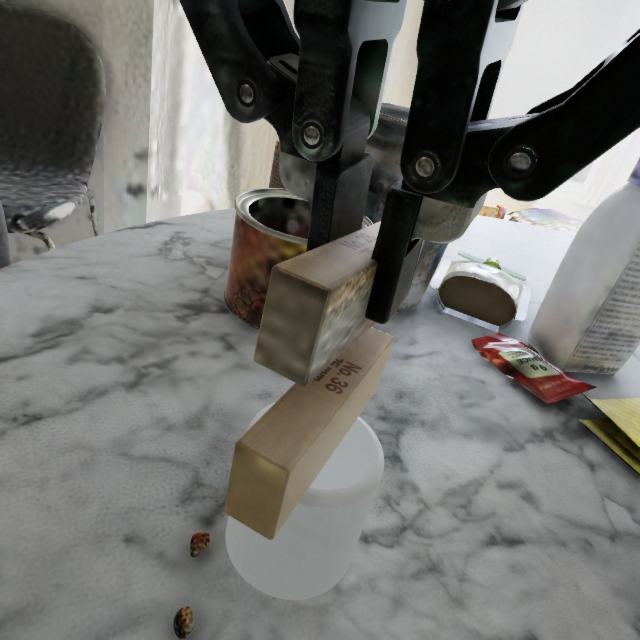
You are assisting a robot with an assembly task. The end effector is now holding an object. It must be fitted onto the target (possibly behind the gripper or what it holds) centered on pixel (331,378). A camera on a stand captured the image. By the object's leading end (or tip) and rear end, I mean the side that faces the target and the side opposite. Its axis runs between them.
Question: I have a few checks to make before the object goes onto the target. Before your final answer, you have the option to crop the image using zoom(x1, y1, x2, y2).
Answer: zoom(120, 200, 460, 540)
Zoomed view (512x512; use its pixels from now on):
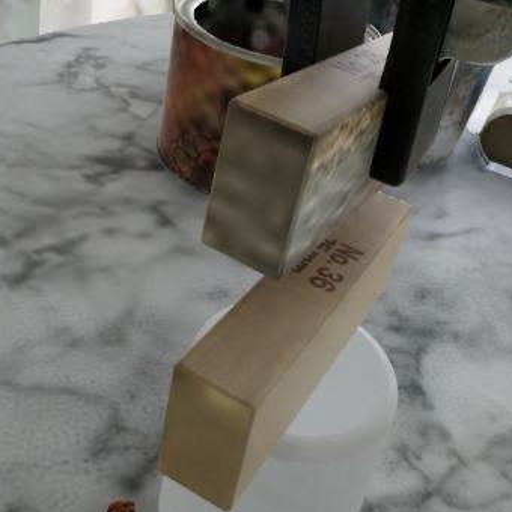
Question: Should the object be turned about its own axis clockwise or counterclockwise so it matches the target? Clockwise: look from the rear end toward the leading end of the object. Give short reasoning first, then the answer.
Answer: Across its leading end, its midline runs from [305, 170] to [370, 200]
Matched to the target, that would run from [304, 171] to [371, 200]
So it's rolled about 2° clockwise
So: Counterclockwise
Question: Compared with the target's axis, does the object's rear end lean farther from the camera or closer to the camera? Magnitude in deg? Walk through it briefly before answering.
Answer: Leading end at [337, 185]
20 mm back along its center line: [365, 91]
If it were straight, that would be at [363, 92]
The difference has a component of 2.1 px farther from the camera
At about 2.05 px/mm, that's 2.1 / 2.05 = 1.0 mm
Its rear end leans asin(1.0 / 20) = 3° that way, so its leading end points closer to the camera
So: 3° farther
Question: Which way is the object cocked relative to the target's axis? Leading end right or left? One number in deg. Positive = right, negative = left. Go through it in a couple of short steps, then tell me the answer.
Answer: Leading end at [337, 185]
20 mm back along its center line: [365, 91]
If it were straight, that would be at [363, 92]
The difference has a component of 1.6 px right
At about 5.51 px/mm, that's 1.6 / 5.51 = 0.3 mm
Its rear end leans asin(0.3 / 20) = 1° that way, so its leading end points left
So: -1
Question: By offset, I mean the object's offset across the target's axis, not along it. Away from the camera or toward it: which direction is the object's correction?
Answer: Toward the camera.
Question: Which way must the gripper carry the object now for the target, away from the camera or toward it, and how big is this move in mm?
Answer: Toward the camera, 11.3 mm.
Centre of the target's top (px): [318, 268]
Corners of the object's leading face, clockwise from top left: [197, 243], [374, 123], [430, 146], [277, 284]
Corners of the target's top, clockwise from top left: [168, 363], [356, 179], [417, 205], [255, 412]
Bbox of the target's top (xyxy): [168, 179, 417, 412]
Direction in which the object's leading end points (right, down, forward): [-0.23, 0.86, 0.45]
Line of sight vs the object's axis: 64°
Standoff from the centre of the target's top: 12.1 mm
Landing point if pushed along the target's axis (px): [323, 235]
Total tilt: 3°
